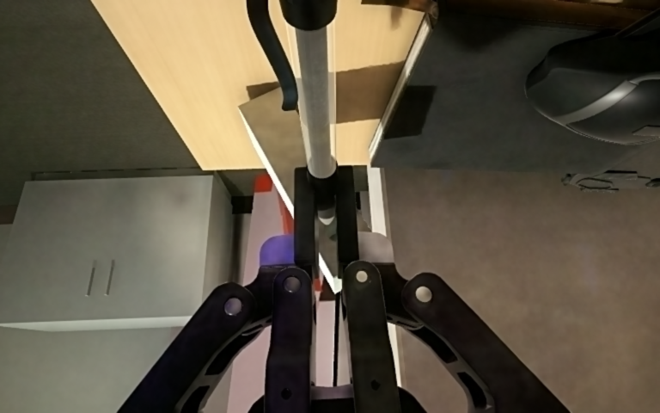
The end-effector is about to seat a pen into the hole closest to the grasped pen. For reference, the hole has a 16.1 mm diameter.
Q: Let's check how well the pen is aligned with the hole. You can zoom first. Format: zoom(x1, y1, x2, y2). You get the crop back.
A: zoom(270, 180, 370, 280)
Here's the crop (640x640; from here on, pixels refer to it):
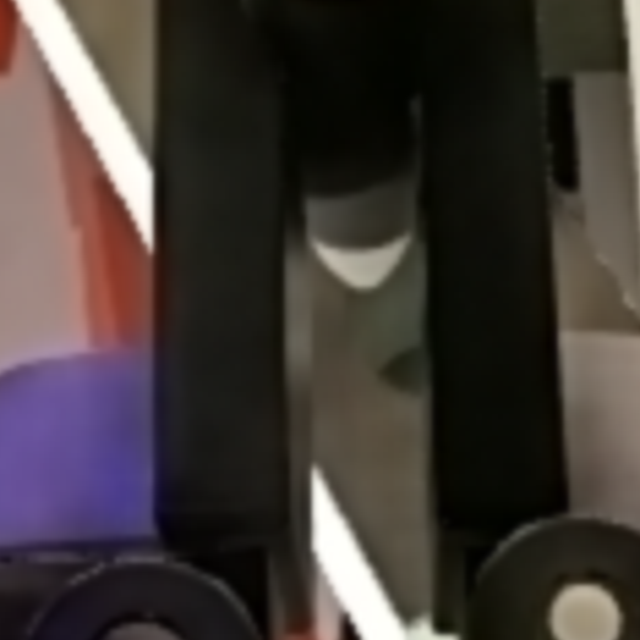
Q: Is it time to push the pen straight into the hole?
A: No. Shift the pen 6 mm right and 5 mm to the far side. Then push it straight in.
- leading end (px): [363, 265]
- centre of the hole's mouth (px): [440, 307]
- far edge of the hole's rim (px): [434, 217]
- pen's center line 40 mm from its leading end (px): [342, 33]
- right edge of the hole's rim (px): [536, 301]
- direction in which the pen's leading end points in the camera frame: [0.02, 0.38, 0.93]
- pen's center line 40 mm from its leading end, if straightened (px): [339, 32]
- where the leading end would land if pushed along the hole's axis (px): [374, 367]
